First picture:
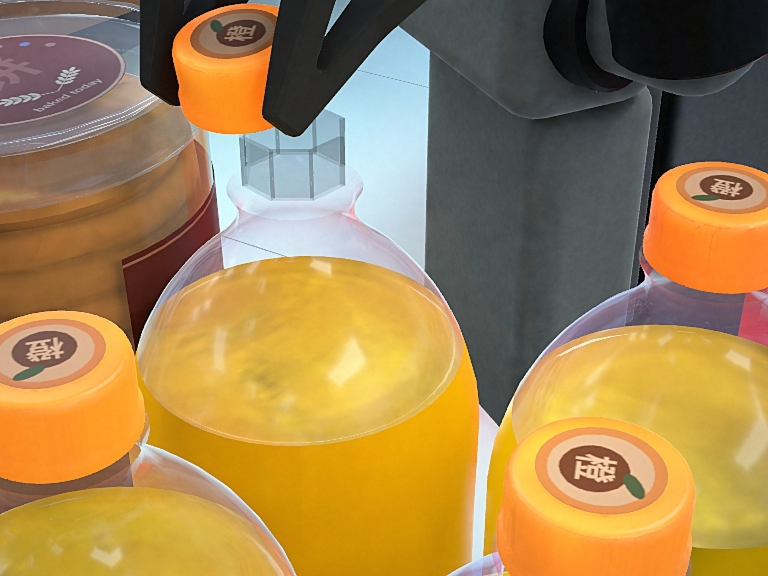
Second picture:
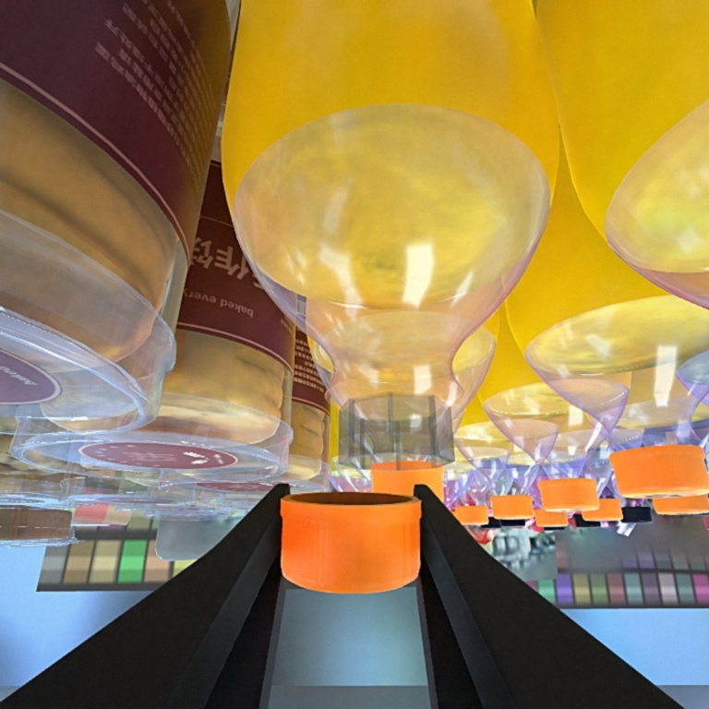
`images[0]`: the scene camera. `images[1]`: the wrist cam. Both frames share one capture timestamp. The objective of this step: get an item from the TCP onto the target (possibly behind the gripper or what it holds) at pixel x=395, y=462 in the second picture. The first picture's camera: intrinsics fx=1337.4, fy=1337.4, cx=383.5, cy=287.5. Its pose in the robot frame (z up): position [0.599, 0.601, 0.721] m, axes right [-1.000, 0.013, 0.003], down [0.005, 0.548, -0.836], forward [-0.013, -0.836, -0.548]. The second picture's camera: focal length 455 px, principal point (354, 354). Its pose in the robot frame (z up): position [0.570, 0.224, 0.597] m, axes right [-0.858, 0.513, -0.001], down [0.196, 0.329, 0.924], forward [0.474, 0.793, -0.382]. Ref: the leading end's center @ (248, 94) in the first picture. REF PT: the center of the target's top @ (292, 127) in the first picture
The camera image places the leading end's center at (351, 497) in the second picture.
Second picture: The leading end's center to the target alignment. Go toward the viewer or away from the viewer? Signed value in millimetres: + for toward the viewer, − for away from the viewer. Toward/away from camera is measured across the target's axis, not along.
2.6

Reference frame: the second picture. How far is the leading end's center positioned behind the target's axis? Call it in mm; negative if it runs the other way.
2.6

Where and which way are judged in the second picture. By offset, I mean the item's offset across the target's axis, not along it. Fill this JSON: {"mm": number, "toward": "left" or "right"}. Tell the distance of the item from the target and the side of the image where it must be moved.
{"mm": 10.1, "toward": "right"}

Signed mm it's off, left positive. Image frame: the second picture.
10.1 mm

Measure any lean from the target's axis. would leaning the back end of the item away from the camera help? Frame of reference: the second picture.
no

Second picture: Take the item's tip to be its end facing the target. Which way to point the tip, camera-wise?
Away from the camera.

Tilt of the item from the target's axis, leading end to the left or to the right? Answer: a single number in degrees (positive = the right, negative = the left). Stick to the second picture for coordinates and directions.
1.0

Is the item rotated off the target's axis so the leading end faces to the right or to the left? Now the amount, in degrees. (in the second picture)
Right, 1.0 degrees

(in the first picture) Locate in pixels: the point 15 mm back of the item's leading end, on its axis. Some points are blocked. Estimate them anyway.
(237, 38)

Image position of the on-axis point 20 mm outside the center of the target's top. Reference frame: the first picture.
(289, 47)

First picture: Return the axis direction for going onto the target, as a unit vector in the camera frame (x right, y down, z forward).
[0.00, 0.84, 0.55]

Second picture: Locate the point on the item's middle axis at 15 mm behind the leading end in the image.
(350, 569)

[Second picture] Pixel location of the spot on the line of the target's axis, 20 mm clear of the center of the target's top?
(398, 560)

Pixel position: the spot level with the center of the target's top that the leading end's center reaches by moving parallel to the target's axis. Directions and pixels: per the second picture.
(351, 464)

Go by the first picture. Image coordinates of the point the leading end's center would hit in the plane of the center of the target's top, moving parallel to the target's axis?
(250, 122)

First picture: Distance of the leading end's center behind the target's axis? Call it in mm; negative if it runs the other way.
3.4

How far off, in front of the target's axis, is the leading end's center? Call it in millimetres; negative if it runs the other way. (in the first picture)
-3.4
